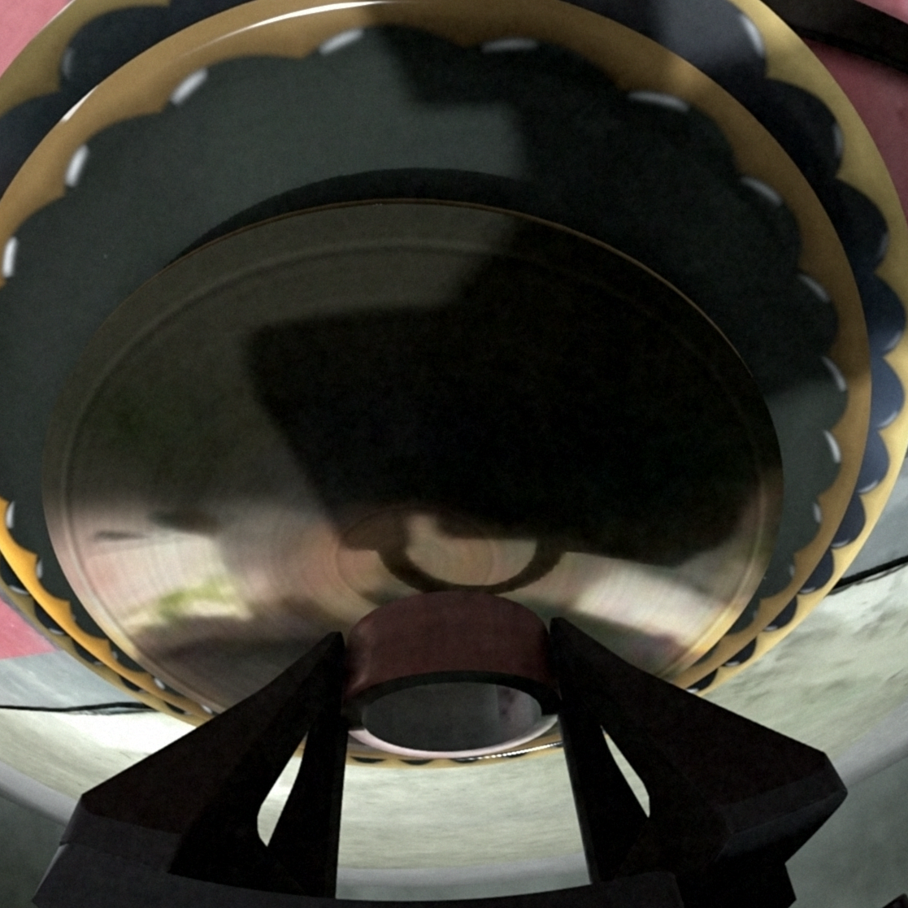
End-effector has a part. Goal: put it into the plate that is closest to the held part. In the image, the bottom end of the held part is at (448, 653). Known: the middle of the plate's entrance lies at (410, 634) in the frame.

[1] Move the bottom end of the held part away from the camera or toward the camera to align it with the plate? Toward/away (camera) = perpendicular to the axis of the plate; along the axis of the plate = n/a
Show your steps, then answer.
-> Leading end at (448, 653), plate at (410, 634)
Gap along the axis ≈ 11.8 mm
Pushed straight in, it lands at (446, 616)
Its miss has a component of 18.5 px toward the camera
Scale that way ≈ 1.99 px/mm
Offset = 18.5 / 1.99 = 9.3 mm
Final answer: away
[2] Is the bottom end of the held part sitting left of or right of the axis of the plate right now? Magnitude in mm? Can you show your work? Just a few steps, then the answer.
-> Leading end at (448, 653), plate at (410, 634)
Gap along the axis ≈ 11.8 mm
Pushed straight in, it lands at (446, 616)
Its miss has a component of 36.1 px right
Scale that way ≈ 3.61 px/mm
Offset = 36.1 / 3.61 = 10.0 mm
Final answer: right, 10.0 mm
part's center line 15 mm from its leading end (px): (451, 706)
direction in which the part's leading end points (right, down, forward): [-0.04, -0.68, 0.73]
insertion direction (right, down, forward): [-0.03, -0.69, 0.72]
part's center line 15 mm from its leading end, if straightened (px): (450, 706)
